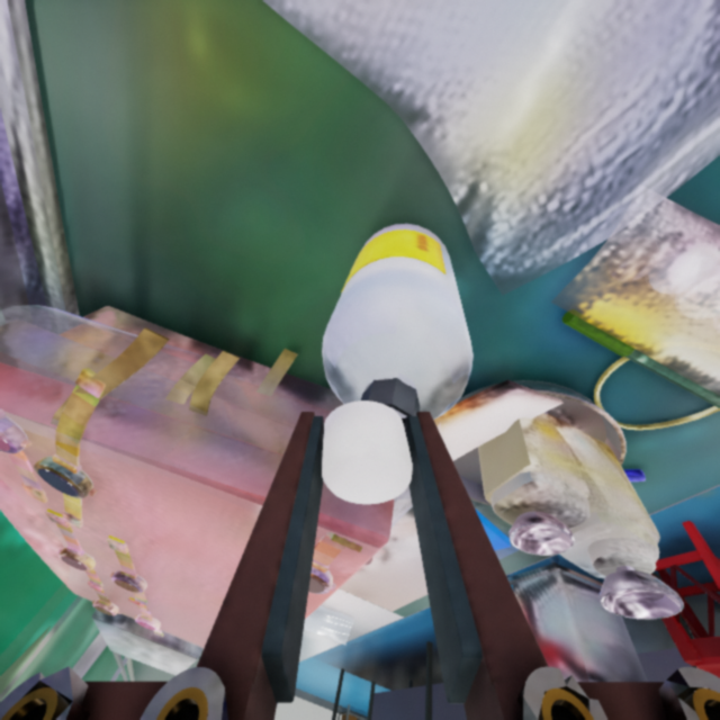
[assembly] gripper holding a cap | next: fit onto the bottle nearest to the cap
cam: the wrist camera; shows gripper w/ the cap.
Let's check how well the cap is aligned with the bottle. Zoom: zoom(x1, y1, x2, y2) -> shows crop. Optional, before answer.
zoom(270, 320, 460, 510)
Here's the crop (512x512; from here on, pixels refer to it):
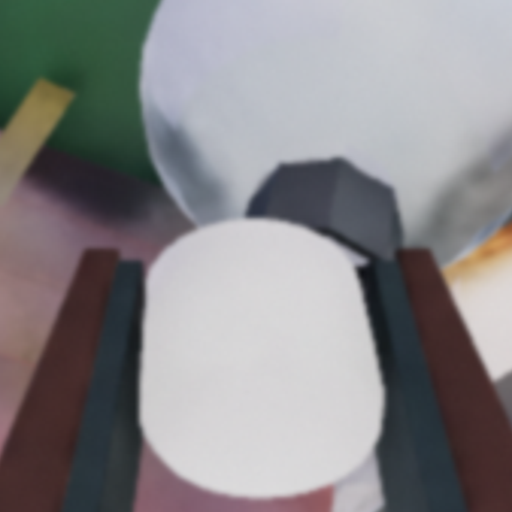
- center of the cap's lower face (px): x=252, y=300
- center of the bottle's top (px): x=311, y=291
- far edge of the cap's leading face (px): x=239, y=370
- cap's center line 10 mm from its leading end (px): x=254, y=363
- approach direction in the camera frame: [0.20, -0.55, 0.81]
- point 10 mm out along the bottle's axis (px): x=300, y=349
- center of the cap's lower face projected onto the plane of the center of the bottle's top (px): x=260, y=269
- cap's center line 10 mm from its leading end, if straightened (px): x=235, y=362

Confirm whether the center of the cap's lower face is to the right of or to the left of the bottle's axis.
left

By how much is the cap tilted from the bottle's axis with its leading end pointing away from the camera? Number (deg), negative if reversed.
+1.6

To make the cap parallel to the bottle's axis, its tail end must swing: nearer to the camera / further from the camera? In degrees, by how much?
1.6 deg further

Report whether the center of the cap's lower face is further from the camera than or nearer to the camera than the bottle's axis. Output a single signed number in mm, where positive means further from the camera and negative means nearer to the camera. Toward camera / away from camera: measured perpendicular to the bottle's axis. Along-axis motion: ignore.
-2

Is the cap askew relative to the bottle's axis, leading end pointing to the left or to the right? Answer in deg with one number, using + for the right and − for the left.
-12.3
